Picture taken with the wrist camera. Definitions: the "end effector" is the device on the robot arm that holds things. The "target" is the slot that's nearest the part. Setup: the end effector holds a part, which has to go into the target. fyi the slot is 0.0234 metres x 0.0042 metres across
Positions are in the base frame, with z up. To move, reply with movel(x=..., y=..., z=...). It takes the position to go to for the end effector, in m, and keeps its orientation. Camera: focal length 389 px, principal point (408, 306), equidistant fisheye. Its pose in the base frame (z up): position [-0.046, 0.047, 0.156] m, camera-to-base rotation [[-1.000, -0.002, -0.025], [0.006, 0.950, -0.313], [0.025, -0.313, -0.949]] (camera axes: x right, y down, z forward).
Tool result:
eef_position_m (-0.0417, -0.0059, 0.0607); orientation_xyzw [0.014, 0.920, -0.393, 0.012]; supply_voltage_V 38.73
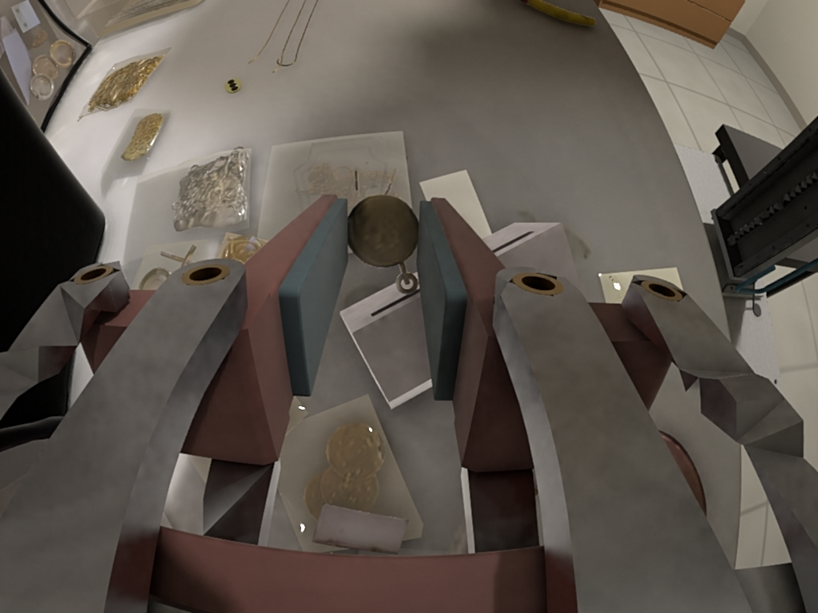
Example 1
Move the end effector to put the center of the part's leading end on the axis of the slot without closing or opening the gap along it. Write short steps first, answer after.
Now at (-0.0417, -0.0059, 0.0607)
Move by (0.0022, 0.0010, -0.0004)
x: -0.0417 + 0.0022 = -0.0395
y: -0.0059 + 0.0010 = -0.0049
z: 0.0607 - 0.0004 = 0.0603
So: movel(x=-0.0395, y=-0.0049, z=0.0603)

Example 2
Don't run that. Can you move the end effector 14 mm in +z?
movel(x=-0.0417, y=-0.0059, z=0.0747)

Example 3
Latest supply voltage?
38.73 V
